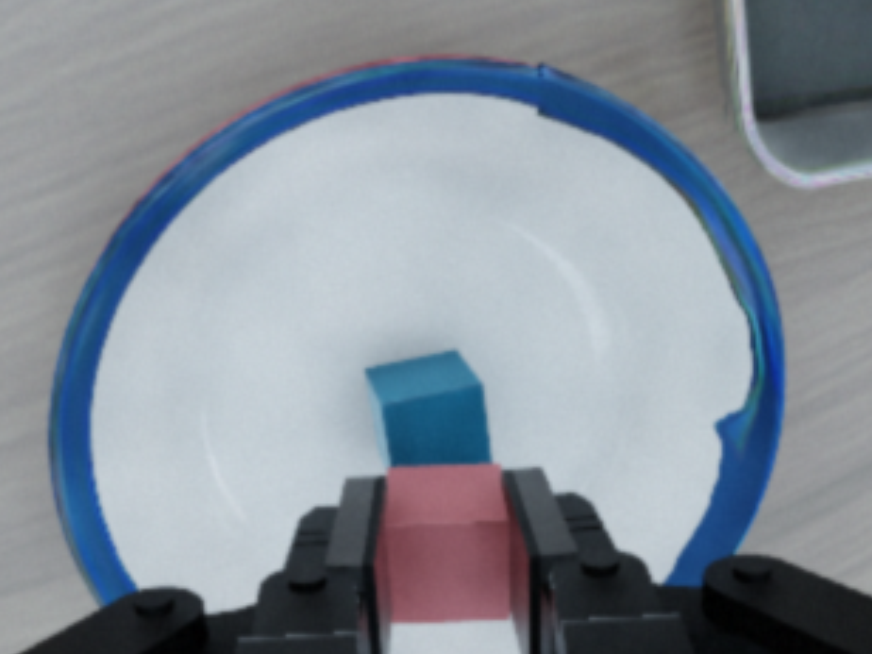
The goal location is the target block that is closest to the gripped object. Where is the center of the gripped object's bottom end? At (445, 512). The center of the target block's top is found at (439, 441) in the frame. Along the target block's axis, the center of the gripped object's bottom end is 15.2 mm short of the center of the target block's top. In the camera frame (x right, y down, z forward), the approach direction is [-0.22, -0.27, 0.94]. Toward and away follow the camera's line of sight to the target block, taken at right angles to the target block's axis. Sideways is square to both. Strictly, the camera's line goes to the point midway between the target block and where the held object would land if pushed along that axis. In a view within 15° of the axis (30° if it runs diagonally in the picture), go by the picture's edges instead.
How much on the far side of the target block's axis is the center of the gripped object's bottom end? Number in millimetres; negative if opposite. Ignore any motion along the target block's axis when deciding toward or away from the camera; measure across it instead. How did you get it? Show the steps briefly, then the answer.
Leading end at (445, 512), target block at (439, 441)
Gap along the axis ≈ 15.2 mm
Pushed straight on, it lands at (426, 475)
Its miss has a component of 24.4 px further from the camera
Scale that way ≈ 4.47 px/mm
Offset = 24.4 / 4.47 = 5.5 mm
=> 5.5
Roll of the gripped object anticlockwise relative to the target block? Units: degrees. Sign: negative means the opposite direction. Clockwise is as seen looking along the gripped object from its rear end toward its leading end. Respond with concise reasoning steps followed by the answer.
Across its leading end, its midline runs from (389, 514) to (501, 510)
Matched to the target block, that would run from (389, 519) to (501, 505)
So it's rolled about 6° clockwise
=> -6
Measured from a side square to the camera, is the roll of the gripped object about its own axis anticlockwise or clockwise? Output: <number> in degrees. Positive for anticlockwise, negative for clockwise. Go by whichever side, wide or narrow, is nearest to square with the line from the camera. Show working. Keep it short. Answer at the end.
Across its leading end, its midline runs from (389, 514) to (501, 510)
Square to the camera, that would run from (389, 515) to (501, 509)
So it's rolled about 1° clockwise
=> -1
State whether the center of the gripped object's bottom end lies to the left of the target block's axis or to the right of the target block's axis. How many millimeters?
5.2 mm left
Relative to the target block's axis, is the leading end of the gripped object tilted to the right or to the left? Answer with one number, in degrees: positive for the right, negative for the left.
11
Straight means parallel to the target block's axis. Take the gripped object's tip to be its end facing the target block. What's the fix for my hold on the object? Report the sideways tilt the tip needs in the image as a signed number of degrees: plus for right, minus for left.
-11°
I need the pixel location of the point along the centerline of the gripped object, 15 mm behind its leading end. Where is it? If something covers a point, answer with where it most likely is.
(447, 557)
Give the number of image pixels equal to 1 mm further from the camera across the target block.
4.5
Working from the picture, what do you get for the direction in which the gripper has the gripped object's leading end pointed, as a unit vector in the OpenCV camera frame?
[-0.01, -0.29, 0.96]
